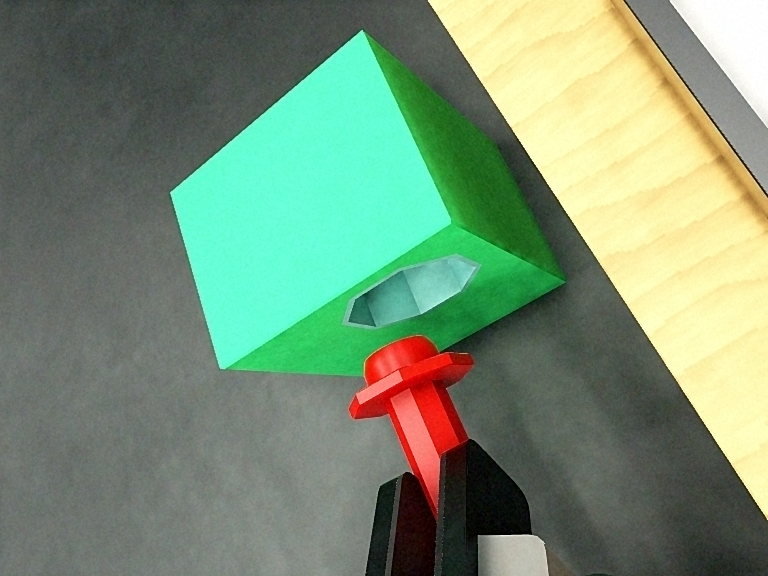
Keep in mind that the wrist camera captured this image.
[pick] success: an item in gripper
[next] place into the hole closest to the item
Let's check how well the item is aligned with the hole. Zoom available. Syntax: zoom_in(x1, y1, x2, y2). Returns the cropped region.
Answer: zoom_in(220, 230, 520, 530)
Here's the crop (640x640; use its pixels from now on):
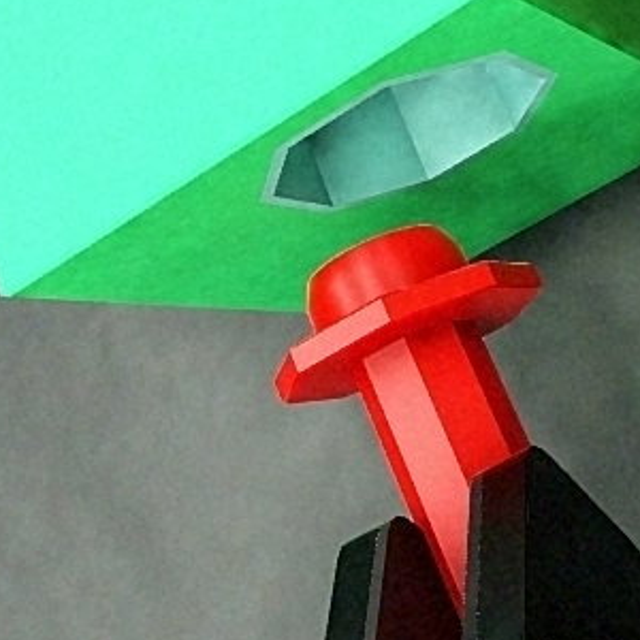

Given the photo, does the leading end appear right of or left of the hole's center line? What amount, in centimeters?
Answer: 0.83 cm left

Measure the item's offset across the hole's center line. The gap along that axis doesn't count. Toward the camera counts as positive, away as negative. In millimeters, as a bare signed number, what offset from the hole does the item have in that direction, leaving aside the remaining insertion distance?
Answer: -3.0

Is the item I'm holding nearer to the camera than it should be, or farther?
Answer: It's farther than it should be.

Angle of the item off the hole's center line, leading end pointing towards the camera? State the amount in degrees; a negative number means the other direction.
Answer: 1

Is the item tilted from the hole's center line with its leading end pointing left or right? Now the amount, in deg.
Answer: 2° left

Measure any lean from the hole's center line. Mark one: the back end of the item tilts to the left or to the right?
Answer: right

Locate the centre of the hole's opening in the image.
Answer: (408, 138)

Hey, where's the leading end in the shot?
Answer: (374, 257)

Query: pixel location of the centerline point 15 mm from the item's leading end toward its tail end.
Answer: (429, 385)

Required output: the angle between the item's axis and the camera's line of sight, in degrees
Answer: 75

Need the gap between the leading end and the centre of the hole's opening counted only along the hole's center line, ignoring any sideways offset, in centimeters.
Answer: 1.01

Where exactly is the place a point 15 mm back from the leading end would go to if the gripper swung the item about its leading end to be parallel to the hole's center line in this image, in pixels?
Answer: (425, 386)

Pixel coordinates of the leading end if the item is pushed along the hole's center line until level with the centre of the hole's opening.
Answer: (342, 175)
